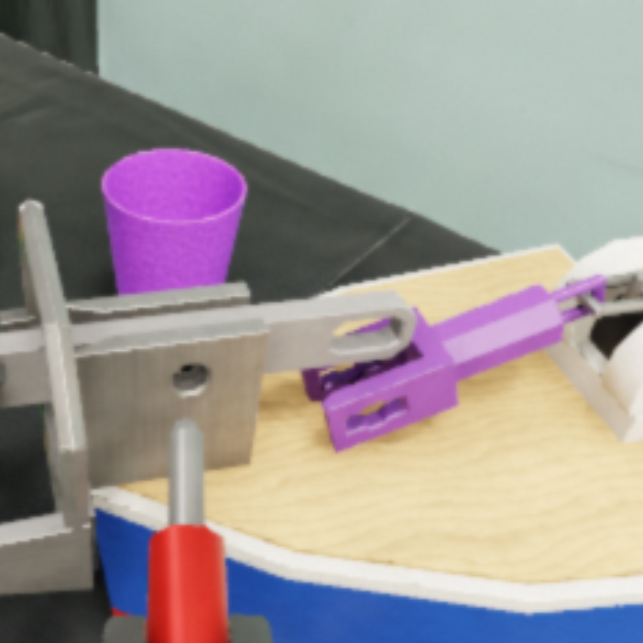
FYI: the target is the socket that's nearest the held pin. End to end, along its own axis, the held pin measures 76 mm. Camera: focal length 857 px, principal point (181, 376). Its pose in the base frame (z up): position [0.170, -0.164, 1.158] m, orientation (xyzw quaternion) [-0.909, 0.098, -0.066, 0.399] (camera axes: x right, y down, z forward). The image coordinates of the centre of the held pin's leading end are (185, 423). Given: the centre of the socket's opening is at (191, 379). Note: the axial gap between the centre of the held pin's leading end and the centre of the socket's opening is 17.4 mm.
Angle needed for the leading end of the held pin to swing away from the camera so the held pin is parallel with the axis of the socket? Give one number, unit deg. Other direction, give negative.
2
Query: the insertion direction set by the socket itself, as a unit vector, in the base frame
[0.00, 1.00, 0.01]
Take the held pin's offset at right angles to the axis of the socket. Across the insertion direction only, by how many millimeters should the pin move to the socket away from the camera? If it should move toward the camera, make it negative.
+4.2 mm
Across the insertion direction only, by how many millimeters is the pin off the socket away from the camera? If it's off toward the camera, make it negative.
-4.2 mm
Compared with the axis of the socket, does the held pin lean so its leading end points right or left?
Right
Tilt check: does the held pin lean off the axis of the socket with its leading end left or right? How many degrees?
14 degrees right
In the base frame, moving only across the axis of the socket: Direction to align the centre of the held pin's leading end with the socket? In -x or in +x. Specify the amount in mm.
5.9 mm +x
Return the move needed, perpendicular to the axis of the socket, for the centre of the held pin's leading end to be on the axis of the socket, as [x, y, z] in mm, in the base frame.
[5.9, 0.0, -2.6]
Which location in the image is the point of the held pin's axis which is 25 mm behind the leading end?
(186, 511)
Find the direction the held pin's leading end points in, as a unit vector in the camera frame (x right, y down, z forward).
[0.00, -0.75, 0.66]
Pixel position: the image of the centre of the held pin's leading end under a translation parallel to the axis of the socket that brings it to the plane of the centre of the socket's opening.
(169, 375)
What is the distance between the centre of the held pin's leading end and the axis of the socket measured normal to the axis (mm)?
6.4
